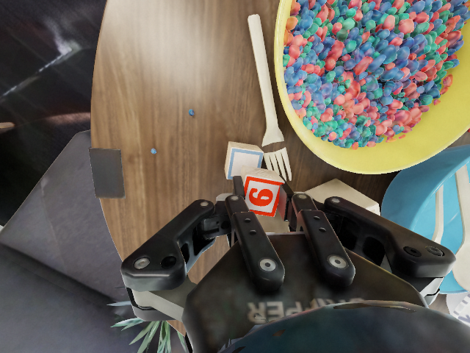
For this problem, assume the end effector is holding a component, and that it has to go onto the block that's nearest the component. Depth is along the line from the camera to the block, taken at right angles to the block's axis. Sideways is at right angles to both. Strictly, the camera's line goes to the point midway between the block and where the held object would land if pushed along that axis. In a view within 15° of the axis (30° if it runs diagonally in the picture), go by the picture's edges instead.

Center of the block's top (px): [245, 166]
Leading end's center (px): [254, 183]
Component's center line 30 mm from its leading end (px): [261, 197]
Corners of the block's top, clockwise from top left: [232, 148], [263, 152], [257, 182], [227, 179]
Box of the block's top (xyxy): [227, 148, 263, 182]
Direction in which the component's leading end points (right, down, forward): [-0.06, -0.30, 0.95]
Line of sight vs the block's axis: 19 degrees
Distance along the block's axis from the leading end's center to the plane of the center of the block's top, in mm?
Hard to tell at this size: roughly 3 to 22 mm. A closer look would help.
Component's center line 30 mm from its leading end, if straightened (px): [263, 198]
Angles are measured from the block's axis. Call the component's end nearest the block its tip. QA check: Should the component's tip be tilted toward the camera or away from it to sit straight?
The tip should be tilted 4° toward the camera.
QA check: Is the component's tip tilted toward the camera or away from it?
The tip is tilted 4° away from the camera.
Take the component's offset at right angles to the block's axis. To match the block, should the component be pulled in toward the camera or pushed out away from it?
Pulled in
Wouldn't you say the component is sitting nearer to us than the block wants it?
No
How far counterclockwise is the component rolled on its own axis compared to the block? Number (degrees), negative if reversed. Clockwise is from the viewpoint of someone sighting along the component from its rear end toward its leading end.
-3
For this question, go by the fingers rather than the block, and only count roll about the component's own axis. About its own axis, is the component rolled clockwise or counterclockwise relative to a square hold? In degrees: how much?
Clockwise, 12 degrees
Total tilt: 4 degrees
